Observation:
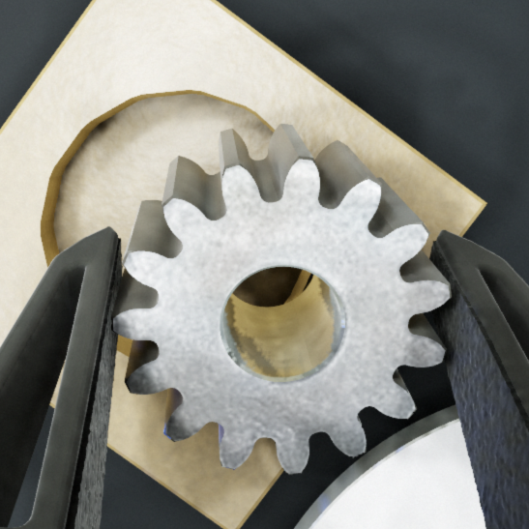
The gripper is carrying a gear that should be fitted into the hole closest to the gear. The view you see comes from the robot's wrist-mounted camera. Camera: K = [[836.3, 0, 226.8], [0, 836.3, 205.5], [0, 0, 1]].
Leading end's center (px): (267,260)
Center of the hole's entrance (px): (179,230)
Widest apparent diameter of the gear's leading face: 276 px
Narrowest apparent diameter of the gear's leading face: 261 px
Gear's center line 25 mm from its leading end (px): (282,324)
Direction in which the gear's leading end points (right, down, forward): [-0.03, -0.25, 0.97]
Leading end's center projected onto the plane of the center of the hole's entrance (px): (265,255)
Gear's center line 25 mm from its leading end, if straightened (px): (277,289)

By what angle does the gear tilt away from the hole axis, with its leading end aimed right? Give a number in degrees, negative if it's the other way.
-1

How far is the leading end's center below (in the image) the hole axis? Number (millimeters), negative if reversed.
4.0

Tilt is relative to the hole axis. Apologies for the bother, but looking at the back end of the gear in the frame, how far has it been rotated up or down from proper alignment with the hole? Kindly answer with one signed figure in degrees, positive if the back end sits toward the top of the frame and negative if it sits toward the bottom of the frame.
-10°

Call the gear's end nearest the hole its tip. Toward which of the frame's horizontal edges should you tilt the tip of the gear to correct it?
Toward the bottom edge
